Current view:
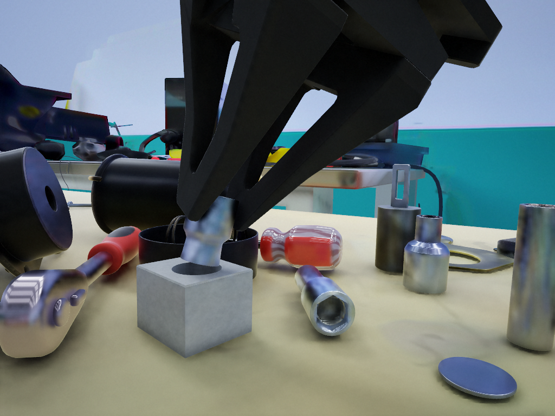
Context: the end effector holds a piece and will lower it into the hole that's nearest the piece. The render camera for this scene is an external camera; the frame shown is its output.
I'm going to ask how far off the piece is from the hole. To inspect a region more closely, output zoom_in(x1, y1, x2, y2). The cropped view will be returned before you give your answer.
zoom_in(150, 190, 260, 300)
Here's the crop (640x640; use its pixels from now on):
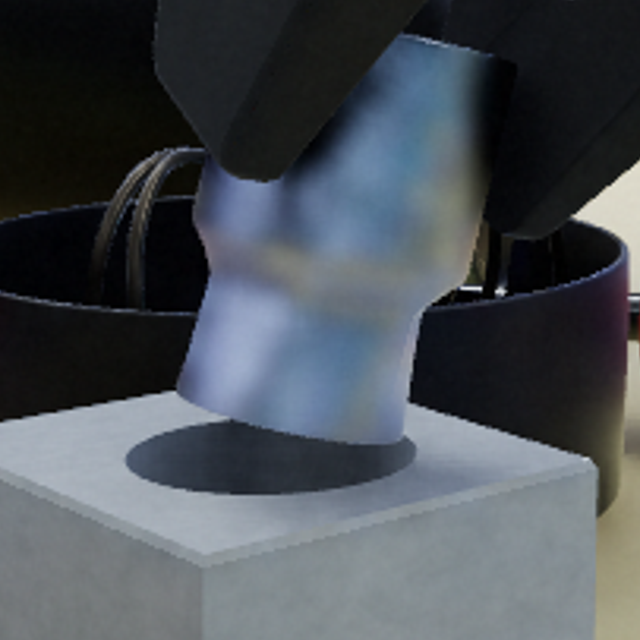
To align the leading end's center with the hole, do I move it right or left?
left
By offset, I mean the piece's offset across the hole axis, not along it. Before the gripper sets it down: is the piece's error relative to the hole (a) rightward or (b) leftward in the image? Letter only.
a
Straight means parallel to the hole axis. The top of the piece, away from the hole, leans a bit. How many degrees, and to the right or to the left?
13° to the right
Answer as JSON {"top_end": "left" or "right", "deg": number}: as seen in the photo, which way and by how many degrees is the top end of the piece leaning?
{"top_end": "right", "deg": 13}
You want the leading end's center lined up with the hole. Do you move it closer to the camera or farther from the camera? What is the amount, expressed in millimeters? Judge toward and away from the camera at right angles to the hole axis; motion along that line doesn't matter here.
farther, 2 mm
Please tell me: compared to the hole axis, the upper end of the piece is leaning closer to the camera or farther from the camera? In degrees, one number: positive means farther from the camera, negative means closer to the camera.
6
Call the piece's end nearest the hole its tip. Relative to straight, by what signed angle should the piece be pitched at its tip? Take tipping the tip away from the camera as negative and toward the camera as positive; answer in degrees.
-6°
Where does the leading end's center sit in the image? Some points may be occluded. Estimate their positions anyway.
(289, 416)
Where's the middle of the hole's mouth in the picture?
(273, 453)
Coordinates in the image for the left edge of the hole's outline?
(124, 457)
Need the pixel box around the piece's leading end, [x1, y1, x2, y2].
[175, 388, 401, 446]
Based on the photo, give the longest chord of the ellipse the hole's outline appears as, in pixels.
293 px
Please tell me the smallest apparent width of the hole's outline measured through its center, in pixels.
78 px
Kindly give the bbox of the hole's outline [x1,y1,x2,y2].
[124, 416, 417, 495]
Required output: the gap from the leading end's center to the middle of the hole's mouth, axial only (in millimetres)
3 mm
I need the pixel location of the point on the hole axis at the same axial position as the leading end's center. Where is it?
(273, 409)
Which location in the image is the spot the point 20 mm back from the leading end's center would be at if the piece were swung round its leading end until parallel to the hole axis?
(289, 98)
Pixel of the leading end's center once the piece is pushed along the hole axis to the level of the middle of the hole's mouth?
(289, 461)
